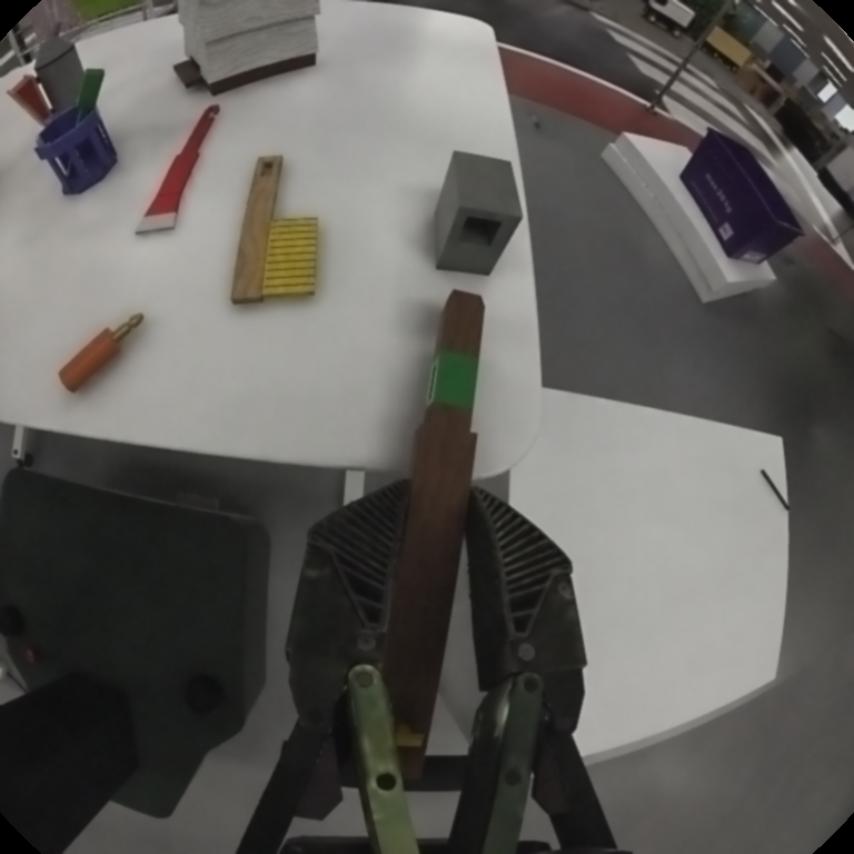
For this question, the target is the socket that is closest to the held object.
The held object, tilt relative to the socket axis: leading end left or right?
right
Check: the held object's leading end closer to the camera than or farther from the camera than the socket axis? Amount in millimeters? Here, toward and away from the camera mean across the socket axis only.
farther, 6 mm
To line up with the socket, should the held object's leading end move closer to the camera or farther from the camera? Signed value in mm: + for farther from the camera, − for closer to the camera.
-6
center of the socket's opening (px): [479, 231]
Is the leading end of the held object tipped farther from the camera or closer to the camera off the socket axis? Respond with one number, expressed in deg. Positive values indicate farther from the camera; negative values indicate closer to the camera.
-1
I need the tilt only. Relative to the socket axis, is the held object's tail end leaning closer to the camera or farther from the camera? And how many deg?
farther, 1 degree
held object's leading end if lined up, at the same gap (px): [485, 290]
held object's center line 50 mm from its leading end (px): [448, 407]
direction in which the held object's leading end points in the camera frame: [0.15, -0.97, 0.20]
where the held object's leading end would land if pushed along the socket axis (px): [459, 241]
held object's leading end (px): [463, 299]
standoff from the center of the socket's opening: 34 mm
